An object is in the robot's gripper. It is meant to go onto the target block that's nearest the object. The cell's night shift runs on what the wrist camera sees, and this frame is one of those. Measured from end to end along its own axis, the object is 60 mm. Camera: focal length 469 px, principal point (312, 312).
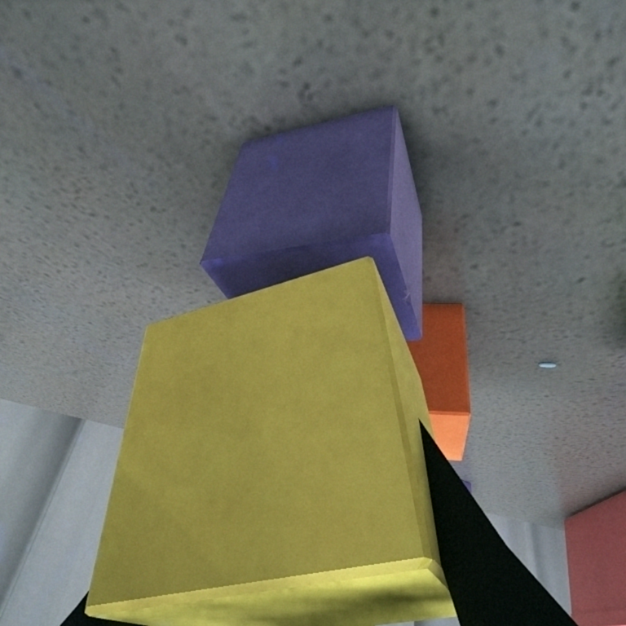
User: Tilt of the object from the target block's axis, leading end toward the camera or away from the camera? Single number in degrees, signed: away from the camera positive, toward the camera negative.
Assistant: +6
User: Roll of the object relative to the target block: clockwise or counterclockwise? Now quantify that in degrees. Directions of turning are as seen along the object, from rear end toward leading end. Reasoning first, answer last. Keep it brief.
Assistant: Across its leading end, its midline runs from (204, 377) to (399, 325)
Matched to the target block, that would run from (203, 376) to (400, 326)
So it's rolled about 1° counterclockwise
Final answer: 1° counterclockwise
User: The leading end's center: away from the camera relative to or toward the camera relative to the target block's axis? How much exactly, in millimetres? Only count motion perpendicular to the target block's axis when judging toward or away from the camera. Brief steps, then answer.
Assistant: Leading end at (296, 352), target block at (316, 305)
Gap along the axis ≈ 20.3 mm
Pushed straight on, it lands at (307, 292)
Its miss has a component of 10.4 px toward the camera
Scale that way ≈ 1.98 px/mm
Offset = 10.4 / 1.98 = 5.3 mm
Final answer: 5.3 mm toward
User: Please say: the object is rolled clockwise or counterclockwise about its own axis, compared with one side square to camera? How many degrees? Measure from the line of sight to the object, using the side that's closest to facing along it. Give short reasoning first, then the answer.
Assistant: Across its leading end, its midline runs from (204, 377) to (399, 325)
Square to the camera, that would run from (190, 357) to (401, 348)
So it's rolled about 21° counterclockwise
Final answer: 21° counterclockwise
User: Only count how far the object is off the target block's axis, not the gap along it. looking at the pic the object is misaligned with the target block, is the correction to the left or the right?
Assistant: to the right
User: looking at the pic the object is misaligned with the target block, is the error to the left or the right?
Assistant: to the left
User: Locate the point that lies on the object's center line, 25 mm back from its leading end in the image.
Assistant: (300, 440)
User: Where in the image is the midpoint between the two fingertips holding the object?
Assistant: (301, 434)
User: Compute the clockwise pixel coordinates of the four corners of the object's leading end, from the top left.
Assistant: (144, 322), (370, 251), (420, 377), (249, 418)
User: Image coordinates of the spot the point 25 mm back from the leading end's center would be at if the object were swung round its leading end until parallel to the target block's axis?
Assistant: (281, 443)
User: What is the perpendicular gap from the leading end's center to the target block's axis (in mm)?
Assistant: 6.2
